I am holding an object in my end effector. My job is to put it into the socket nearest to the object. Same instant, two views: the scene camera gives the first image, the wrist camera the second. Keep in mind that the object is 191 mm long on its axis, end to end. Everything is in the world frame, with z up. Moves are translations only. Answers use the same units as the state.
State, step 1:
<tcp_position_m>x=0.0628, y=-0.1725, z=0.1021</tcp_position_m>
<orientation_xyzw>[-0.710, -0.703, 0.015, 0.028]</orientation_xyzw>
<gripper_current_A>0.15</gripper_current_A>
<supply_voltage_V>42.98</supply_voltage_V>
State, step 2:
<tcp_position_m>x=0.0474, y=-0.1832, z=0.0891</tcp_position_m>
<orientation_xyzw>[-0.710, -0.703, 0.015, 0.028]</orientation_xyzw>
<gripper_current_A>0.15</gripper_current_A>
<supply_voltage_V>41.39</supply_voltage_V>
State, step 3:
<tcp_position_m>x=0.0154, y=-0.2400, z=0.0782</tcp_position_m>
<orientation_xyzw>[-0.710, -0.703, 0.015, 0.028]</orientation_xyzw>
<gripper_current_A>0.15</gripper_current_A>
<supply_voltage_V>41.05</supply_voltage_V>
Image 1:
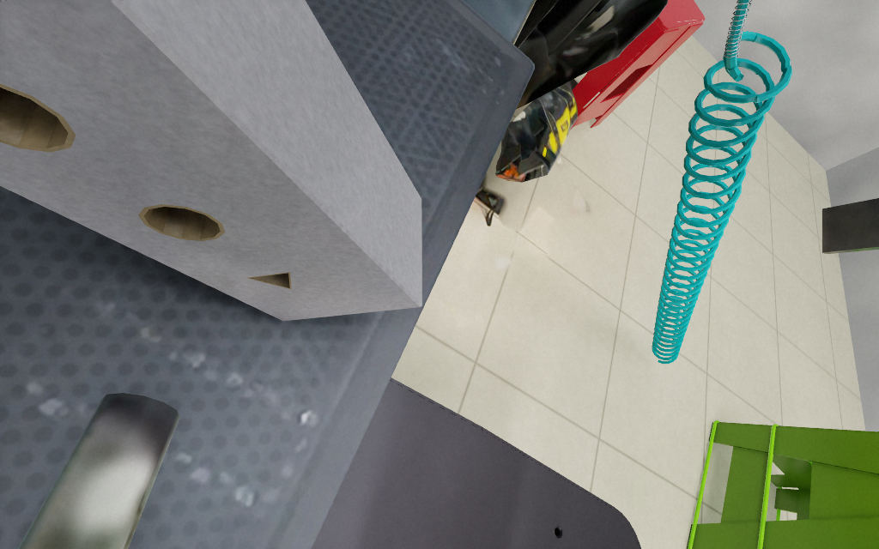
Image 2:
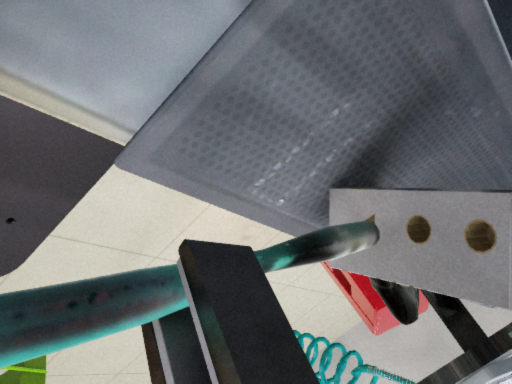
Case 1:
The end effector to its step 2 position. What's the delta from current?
x=0.0320, y=0.0568, z=0.0109
